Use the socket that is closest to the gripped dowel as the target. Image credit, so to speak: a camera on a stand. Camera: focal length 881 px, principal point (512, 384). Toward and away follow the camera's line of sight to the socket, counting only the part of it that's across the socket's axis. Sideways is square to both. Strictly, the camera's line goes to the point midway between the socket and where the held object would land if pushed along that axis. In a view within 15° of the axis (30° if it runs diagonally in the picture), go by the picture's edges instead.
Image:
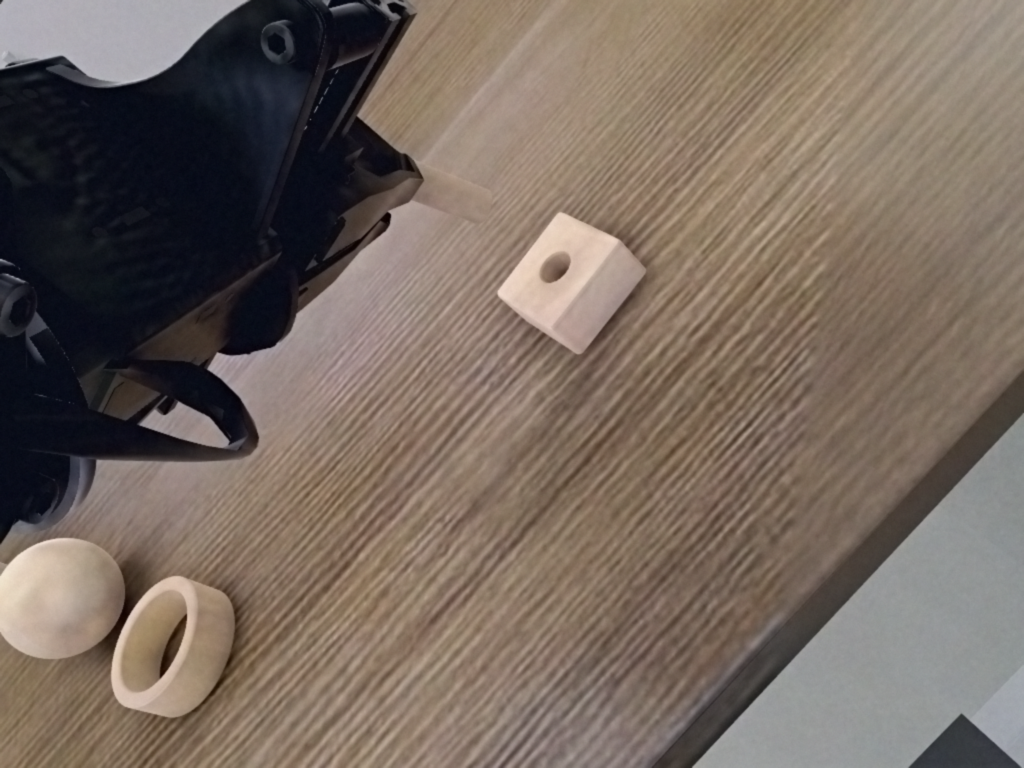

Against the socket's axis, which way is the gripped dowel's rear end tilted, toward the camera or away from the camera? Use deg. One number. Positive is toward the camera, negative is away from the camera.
-3
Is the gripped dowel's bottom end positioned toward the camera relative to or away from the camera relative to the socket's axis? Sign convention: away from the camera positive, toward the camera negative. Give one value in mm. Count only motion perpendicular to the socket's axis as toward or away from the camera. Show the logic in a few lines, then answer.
Leading end at (482, 207), socket at (554, 266)
Gap along the axis ≈ 32.0 mm
Pushed straight in, it lands at (554, 276)
Its miss has a component of 7.3 px toward the camera
Scale that way ≈ 2.33 px/mm
Offset = 7.3 / 2.33 = 3.1 mm
Answer: -3.1
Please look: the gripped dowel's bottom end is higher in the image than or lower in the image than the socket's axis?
lower
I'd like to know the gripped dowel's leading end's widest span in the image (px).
37 px
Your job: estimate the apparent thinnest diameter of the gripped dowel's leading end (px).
17 px
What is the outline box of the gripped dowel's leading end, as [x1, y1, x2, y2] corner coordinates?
[472, 189, 493, 224]
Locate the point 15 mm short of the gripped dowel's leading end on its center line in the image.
(430, 187)
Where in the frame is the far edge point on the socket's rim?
(545, 258)
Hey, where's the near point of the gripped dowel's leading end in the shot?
(489, 214)
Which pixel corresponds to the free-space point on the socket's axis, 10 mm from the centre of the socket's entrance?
(533, 245)
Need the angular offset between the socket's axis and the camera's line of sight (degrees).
51 degrees
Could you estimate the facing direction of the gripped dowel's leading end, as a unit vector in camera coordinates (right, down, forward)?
[0.81, 0.21, 0.56]
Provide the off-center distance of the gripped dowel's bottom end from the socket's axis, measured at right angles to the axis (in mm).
3.7 mm
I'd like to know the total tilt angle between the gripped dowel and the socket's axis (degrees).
20 degrees
